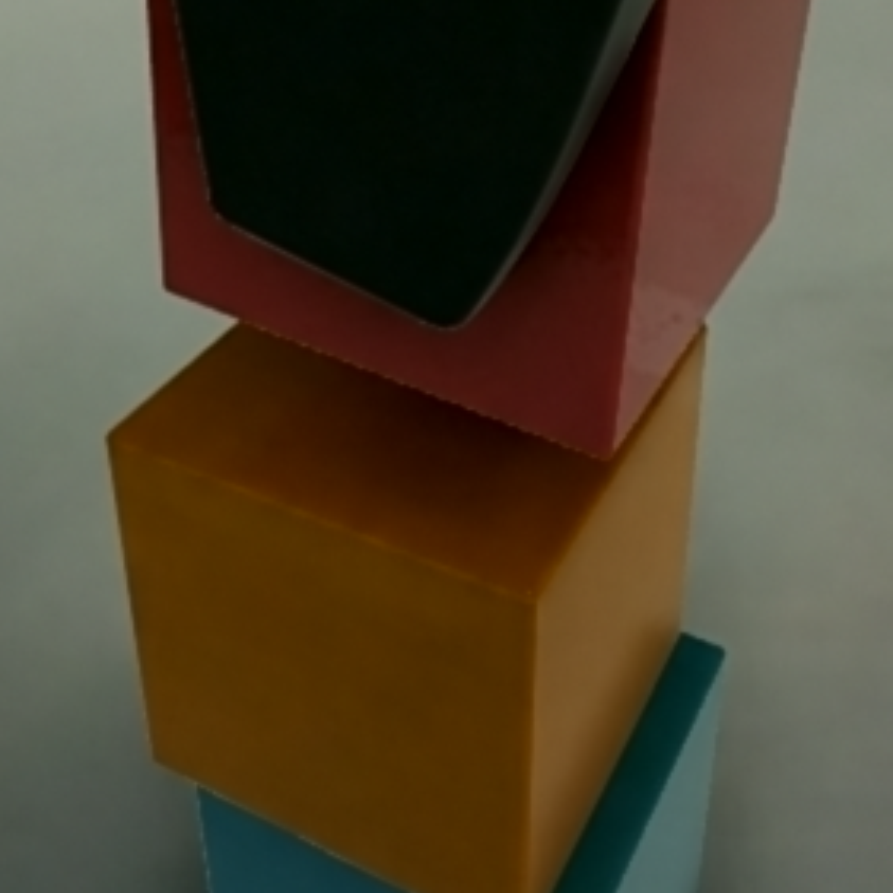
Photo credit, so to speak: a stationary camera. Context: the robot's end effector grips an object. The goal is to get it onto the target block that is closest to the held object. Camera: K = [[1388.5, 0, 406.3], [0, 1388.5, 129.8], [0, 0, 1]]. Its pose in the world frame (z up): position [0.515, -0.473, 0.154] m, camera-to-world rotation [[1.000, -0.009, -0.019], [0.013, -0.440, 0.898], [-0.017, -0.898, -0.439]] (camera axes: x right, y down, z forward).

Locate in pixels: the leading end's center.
(485, 255)
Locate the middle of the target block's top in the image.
(422, 373)
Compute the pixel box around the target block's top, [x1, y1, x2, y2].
[96, 221, 713, 602]
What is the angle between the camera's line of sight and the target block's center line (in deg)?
54°
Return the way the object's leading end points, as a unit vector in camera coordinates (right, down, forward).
[-0.03, 0.89, 0.46]
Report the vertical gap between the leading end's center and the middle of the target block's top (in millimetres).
10 mm
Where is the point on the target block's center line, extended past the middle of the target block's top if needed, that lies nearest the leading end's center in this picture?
(420, 276)
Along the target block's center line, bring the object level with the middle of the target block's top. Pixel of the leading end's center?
(484, 350)
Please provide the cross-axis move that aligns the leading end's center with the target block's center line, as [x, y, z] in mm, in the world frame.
[-5.7, -3.4, 0.0]
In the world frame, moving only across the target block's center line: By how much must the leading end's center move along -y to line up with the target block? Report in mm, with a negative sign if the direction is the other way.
3
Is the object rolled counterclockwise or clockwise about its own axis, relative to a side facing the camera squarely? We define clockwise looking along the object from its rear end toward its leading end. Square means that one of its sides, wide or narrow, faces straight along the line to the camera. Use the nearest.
clockwise
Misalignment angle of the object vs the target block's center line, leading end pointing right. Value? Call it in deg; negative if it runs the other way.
-3
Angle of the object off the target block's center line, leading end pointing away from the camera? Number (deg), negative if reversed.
1
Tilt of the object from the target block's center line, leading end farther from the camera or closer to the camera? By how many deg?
farther, 1°
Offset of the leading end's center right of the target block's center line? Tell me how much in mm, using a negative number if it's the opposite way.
6
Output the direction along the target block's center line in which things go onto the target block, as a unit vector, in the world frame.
[0.00, 0.00, -1.00]
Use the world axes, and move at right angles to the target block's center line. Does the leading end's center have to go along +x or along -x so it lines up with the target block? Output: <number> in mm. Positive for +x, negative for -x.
-6
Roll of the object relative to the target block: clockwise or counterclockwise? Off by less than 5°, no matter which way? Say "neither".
neither
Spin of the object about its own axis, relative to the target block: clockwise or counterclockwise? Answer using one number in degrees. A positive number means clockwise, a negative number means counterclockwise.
1
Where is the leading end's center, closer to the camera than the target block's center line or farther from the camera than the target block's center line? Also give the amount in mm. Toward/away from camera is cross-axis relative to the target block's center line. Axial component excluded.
farther, 4 mm
